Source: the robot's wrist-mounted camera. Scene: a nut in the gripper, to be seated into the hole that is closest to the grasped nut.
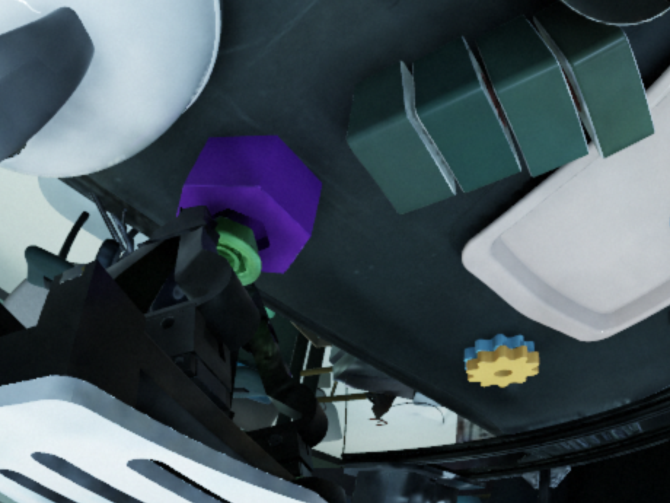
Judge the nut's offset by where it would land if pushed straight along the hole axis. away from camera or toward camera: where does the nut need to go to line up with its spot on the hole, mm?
toward camera, 2.6 mm
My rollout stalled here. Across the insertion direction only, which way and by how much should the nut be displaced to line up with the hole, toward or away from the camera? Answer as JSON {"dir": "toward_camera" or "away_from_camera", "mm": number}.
{"dir": "toward_camera", "mm": 2.6}
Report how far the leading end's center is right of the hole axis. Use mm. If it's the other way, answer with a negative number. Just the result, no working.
-2.4
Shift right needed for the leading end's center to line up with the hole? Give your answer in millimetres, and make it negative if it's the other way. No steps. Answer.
2.4
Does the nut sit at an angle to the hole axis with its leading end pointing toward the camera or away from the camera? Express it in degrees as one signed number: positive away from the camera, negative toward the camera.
5
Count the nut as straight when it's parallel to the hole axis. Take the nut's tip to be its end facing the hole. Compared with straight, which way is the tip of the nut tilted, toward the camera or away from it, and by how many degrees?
Away from the camera, 5°
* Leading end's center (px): [229, 238]
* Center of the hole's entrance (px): [237, 233]
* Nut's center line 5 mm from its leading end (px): [225, 247]
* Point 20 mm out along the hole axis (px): [223, 270]
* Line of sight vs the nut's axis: 49°
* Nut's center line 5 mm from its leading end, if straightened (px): [225, 247]
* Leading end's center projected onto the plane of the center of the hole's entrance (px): [230, 234]
